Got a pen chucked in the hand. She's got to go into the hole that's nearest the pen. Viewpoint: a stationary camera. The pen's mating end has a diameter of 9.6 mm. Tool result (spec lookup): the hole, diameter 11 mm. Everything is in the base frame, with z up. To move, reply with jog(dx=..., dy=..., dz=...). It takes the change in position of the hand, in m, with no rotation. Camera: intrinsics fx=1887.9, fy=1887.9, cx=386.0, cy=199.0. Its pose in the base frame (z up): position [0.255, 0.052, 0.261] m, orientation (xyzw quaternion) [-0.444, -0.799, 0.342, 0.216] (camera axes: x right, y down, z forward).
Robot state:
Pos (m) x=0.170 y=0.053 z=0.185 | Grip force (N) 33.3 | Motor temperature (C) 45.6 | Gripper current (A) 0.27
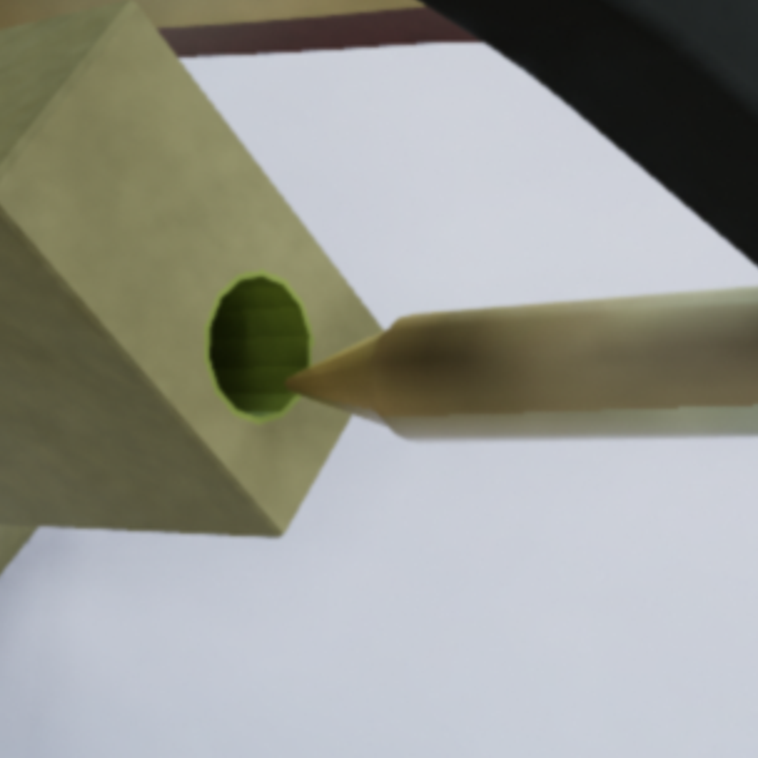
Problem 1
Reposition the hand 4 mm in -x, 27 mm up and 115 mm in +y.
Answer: jog(dx=-0.004, dy=0.115, dz=0.027)

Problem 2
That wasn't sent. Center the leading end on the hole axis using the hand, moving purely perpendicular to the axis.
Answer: jog(dx=0.000, dy=-0.002, dz=0.003)
